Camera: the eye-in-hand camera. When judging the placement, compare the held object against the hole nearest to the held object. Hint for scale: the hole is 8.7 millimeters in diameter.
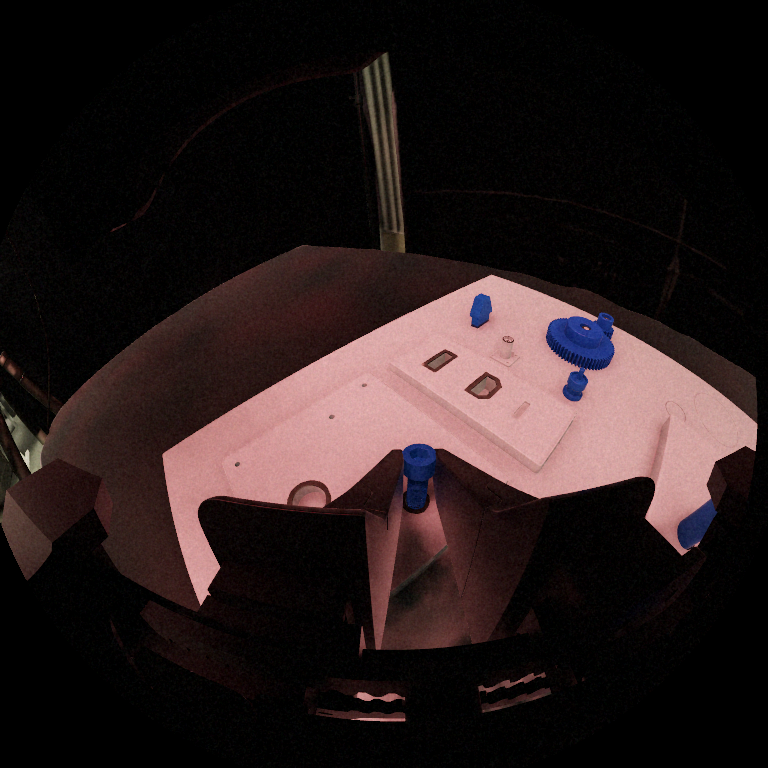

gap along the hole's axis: 2 mm
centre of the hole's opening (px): (415, 500)
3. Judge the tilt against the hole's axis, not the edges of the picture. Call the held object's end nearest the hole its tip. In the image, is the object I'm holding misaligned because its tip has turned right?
No
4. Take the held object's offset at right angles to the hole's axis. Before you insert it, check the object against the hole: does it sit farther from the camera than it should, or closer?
Closer
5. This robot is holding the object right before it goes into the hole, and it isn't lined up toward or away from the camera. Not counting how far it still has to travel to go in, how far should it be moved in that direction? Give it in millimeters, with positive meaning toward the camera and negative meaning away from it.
-2 mm
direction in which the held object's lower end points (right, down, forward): [0.02, 0.89, 0.46]
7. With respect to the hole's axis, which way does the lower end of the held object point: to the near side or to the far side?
near side
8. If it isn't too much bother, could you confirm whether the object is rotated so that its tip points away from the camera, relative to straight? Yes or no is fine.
No
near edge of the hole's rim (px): (415, 509)
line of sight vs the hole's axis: 23 degrees
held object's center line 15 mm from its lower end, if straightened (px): (415, 487)
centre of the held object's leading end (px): (415, 501)
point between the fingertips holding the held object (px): (413, 461)
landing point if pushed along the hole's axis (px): (415, 503)
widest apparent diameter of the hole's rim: 20 px
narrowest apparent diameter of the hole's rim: 18 px
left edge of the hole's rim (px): (405, 500)
